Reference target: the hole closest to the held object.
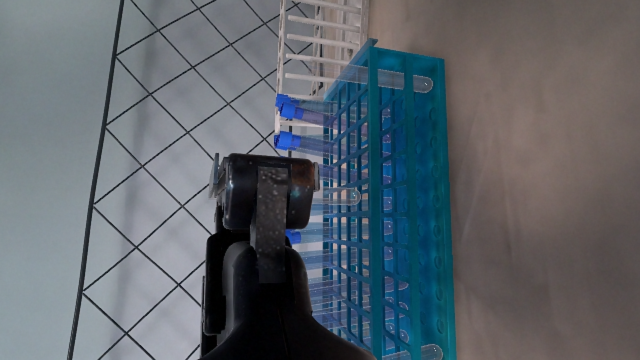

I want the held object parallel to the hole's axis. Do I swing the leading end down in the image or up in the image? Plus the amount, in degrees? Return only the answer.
Up, 0.7 deg

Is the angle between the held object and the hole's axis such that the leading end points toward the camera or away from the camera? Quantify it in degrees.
Away, 3.2 deg

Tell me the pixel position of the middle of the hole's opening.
(363, 197)

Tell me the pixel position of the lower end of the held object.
(359, 197)

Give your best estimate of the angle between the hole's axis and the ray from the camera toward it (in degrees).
66.2 deg

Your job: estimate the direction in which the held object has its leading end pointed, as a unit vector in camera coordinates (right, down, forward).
[0.94, 0.06, 0.33]

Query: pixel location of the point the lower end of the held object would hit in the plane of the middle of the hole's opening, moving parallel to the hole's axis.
(365, 197)

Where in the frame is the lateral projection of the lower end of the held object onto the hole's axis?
(358, 197)
